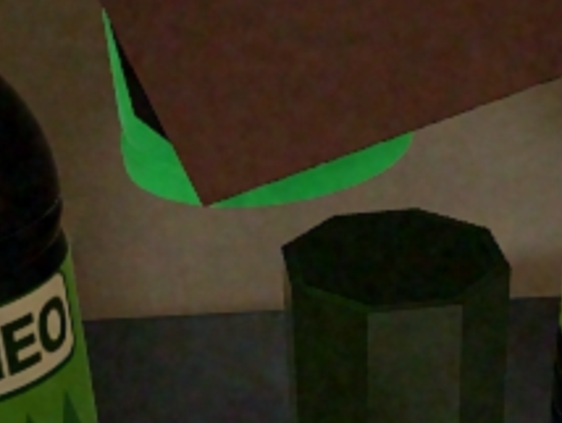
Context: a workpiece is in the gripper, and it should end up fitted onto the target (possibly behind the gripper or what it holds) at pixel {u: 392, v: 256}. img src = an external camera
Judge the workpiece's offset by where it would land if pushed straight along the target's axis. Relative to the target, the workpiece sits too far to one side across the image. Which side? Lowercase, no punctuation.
left
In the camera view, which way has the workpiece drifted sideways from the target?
To the left
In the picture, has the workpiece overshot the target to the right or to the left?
It has overshot to the left.
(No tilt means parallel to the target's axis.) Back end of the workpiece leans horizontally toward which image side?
Left
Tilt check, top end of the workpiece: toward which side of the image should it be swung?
Right
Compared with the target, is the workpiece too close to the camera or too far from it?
Too far
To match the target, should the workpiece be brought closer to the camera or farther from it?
Closer
